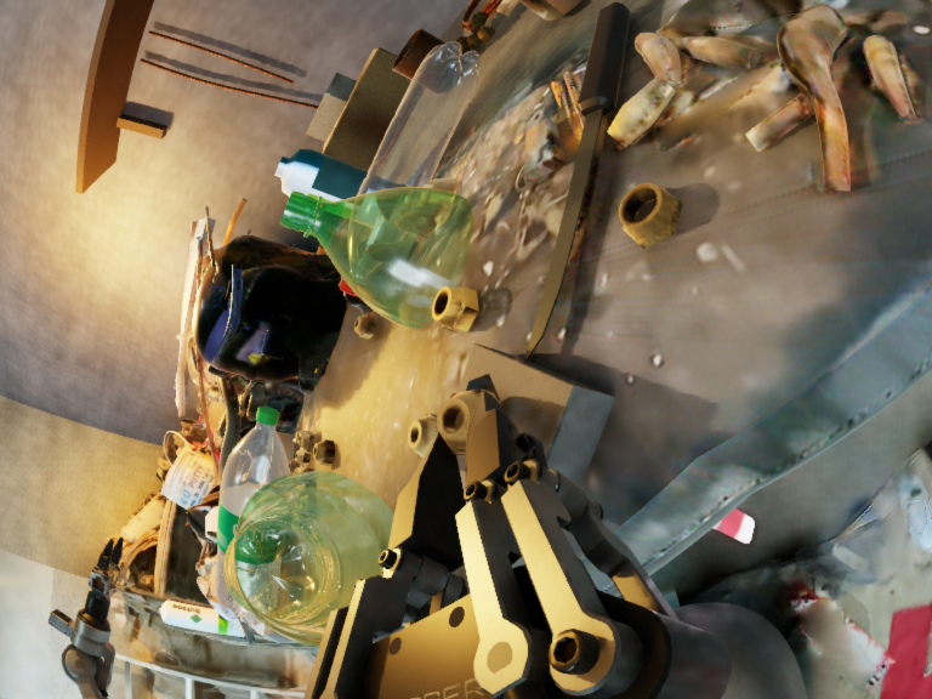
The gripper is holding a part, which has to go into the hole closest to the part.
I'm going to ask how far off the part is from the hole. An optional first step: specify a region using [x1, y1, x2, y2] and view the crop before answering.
[390, 350, 570, 530]
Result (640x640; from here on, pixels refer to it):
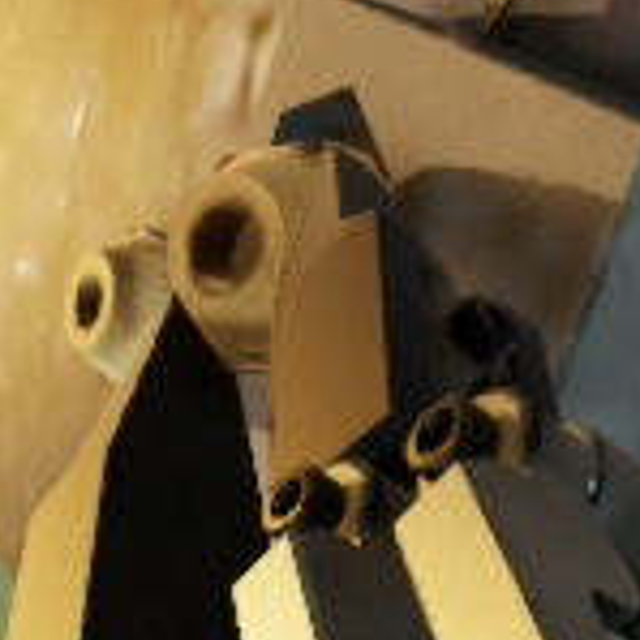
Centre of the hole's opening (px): (312, 198)
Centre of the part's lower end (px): (324, 267)
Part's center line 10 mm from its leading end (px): (271, 256)
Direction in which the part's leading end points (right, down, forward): [0.60, 0.26, 0.76]
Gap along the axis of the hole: 4 mm
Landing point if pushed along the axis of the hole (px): (354, 272)
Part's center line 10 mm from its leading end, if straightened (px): (252, 254)
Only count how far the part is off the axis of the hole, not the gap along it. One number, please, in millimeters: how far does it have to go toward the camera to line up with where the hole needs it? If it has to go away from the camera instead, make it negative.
-11 mm
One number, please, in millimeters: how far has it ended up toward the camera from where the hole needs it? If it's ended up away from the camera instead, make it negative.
+11 mm
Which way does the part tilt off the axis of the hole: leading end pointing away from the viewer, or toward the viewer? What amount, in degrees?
Away, 18°
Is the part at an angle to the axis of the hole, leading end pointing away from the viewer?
Yes
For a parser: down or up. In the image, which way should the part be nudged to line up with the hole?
up
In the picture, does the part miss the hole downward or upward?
It misses downward in the picture.
